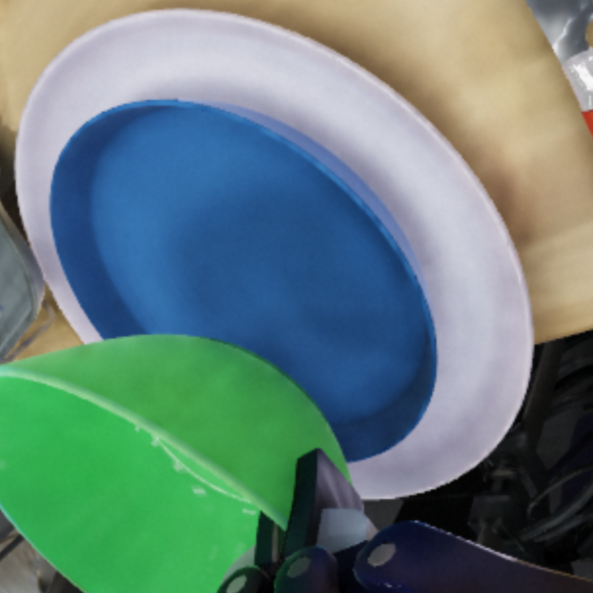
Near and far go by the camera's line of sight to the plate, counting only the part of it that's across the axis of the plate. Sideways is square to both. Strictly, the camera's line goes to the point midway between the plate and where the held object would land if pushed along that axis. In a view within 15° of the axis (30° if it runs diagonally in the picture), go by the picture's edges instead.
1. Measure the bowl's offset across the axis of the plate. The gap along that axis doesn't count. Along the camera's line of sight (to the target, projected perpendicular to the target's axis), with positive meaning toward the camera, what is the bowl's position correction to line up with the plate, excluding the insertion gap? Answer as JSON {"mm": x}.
{"mm": 10}
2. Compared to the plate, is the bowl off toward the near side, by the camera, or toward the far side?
Toward the far side, 10 mm.
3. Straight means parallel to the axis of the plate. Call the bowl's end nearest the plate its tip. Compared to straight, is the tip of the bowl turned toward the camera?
No
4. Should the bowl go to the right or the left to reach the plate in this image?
The left
